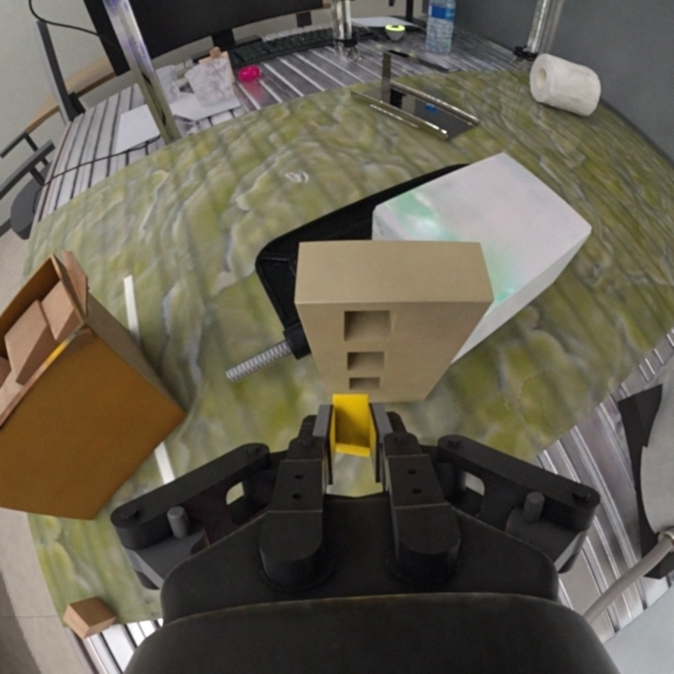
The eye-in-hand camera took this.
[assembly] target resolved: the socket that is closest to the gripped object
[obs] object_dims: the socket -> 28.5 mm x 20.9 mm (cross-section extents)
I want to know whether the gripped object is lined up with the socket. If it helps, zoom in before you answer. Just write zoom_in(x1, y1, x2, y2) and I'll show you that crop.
zoom_in(290, 320, 440, 470)
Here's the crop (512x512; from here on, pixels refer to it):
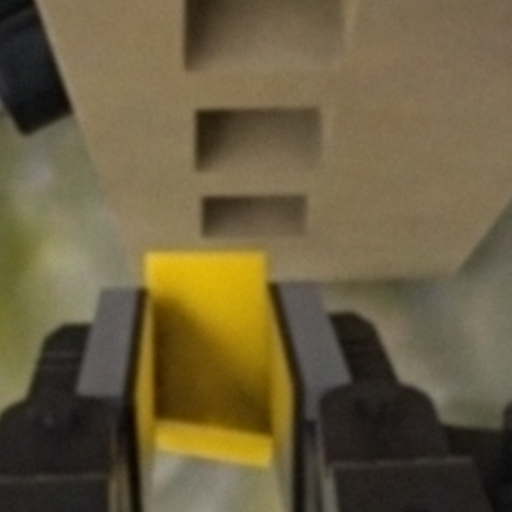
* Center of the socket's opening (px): (260, 142)
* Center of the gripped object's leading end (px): (207, 278)
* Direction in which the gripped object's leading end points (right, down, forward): [0.02, -0.87, 0.49]
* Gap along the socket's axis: 20 mm
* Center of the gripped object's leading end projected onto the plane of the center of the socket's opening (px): (207, 152)
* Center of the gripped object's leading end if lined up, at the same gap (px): (262, 271)

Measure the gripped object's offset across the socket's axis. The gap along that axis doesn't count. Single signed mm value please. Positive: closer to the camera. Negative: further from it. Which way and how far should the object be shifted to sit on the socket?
4

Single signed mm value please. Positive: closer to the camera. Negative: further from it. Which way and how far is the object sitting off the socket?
-4

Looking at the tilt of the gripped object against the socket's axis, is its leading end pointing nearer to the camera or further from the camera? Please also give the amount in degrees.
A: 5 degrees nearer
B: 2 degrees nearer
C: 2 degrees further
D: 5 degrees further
D

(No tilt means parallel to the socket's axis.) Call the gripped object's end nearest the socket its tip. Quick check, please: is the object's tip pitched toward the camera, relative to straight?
No

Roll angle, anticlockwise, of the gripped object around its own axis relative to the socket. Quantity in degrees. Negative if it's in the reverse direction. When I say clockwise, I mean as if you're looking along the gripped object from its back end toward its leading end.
0

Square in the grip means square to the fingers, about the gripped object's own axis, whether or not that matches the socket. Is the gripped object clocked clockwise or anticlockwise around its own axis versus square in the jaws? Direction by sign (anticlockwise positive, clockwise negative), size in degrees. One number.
1
